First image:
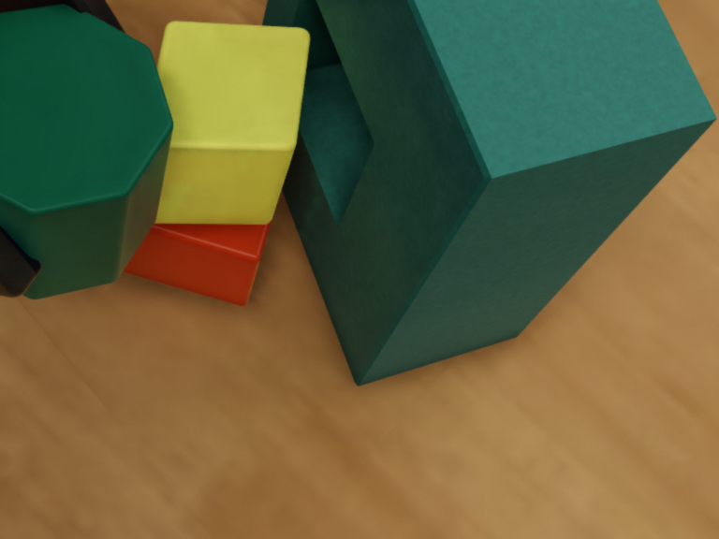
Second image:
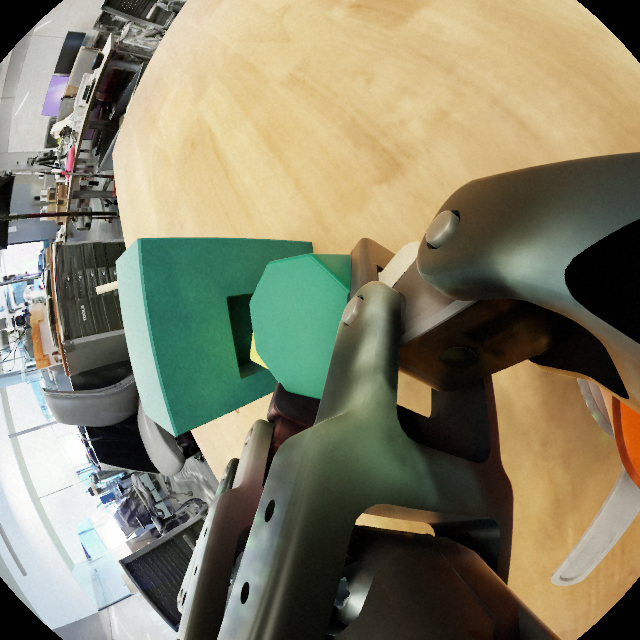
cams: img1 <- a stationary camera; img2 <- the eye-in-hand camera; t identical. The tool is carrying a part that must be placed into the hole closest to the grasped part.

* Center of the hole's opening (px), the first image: (322, 107)
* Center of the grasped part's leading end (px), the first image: (154, 138)
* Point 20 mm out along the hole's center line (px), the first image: (230, 129)
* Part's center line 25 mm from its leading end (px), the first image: (13, 163)
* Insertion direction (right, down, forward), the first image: [0.92, -0.26, 0.30]
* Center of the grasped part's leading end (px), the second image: (293, 317)
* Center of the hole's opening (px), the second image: (264, 330)
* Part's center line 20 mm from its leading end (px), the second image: (340, 317)
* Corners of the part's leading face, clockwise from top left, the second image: (247, 298), (323, 287), (328, 332), (255, 357)
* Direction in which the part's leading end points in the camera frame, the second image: [-0.78, 0.00, 0.63]
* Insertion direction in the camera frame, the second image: [-0.79, 0.04, 0.61]
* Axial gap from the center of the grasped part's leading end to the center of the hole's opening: 39.0 mm
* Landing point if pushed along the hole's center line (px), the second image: (230, 322)
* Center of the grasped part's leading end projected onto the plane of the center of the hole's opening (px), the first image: (353, 91)
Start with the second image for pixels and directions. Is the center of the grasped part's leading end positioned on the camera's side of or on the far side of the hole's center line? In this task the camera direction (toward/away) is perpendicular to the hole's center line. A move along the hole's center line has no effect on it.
Camera's side
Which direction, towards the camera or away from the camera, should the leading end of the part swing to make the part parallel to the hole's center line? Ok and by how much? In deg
Towards, 2°
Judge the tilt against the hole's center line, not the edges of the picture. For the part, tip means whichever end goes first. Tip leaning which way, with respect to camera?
Away from the camera.
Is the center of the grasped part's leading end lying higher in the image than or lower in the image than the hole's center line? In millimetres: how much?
Higher, 4.6 mm
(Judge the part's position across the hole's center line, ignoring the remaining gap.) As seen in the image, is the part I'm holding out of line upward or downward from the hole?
upward
